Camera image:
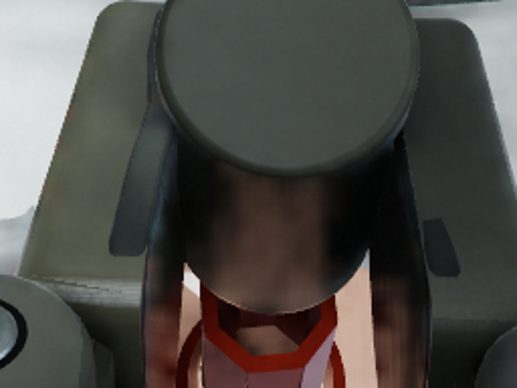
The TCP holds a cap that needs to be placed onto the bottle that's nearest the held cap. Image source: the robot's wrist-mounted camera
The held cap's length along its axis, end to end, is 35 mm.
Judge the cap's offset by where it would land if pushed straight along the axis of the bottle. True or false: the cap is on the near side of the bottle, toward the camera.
False
